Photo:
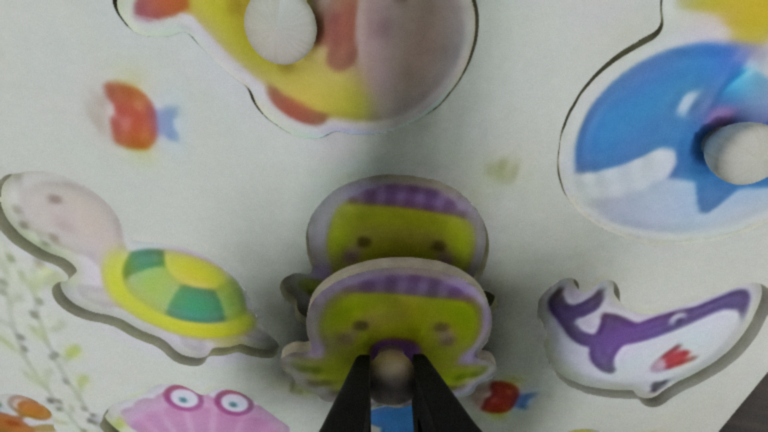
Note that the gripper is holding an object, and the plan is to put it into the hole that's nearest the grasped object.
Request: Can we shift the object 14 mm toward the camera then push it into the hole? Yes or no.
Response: No. Tilt the object's back end 7 degrees toward the camera, pivoting on its leading end. Then make that move, and push it straight in.
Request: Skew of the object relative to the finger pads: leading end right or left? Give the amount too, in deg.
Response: 0 degrees
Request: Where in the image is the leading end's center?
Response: [393, 342]
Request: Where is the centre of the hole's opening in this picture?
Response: [392, 279]
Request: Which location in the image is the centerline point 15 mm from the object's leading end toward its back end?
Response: [396, 393]
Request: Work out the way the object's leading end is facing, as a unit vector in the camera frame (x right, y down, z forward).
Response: [-0.03, -0.57, 0.82]
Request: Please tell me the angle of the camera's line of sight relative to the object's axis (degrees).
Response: 52 degrees
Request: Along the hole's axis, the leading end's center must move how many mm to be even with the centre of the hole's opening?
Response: 9 mm
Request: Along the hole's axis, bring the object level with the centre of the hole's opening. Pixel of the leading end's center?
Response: [392, 318]
